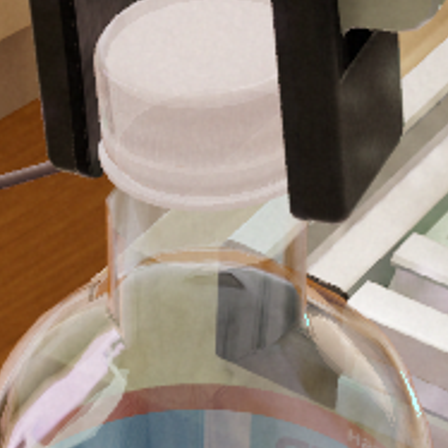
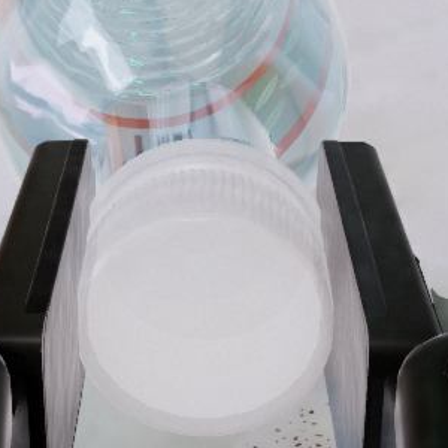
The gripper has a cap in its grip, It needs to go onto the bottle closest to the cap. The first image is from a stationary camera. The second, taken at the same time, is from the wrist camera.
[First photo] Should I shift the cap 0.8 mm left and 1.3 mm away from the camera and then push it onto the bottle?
No. That move goes the wrong way. Swing the cap's back end 6 degrees right and 3 degrees toward the camera, pivoting on its leading end. Shift the cap 0.8 mm left and 1.3 mm toward the camera. Then slide it straight on.

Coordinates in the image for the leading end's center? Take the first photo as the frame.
(217, 143)

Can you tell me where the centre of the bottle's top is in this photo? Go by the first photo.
(208, 205)

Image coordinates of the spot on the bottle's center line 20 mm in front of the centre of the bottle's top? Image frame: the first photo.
(212, 72)

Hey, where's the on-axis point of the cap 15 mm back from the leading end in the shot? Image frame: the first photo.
(206, 37)

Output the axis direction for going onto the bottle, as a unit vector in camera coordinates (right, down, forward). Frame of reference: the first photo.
[-0.03, 0.78, 0.62]

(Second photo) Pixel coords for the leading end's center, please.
(204, 250)

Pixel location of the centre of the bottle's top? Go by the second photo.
(195, 223)

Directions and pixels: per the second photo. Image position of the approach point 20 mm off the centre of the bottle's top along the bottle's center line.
(214, 324)

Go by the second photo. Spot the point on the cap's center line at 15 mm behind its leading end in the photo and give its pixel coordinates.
(203, 332)

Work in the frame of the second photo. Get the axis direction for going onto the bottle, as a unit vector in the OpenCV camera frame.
[-0.10, -0.28, 0.96]

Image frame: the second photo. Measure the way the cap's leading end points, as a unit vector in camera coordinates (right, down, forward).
[0.02, -0.27, 0.96]

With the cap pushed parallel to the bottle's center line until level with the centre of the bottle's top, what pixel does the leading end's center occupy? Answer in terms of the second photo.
(197, 212)

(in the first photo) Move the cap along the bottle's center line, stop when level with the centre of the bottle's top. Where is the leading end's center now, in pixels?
(215, 199)

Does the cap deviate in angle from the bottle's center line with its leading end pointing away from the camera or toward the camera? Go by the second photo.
away

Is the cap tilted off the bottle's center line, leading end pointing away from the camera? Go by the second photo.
yes

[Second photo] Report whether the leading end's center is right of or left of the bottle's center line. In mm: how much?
right, 0.5 mm
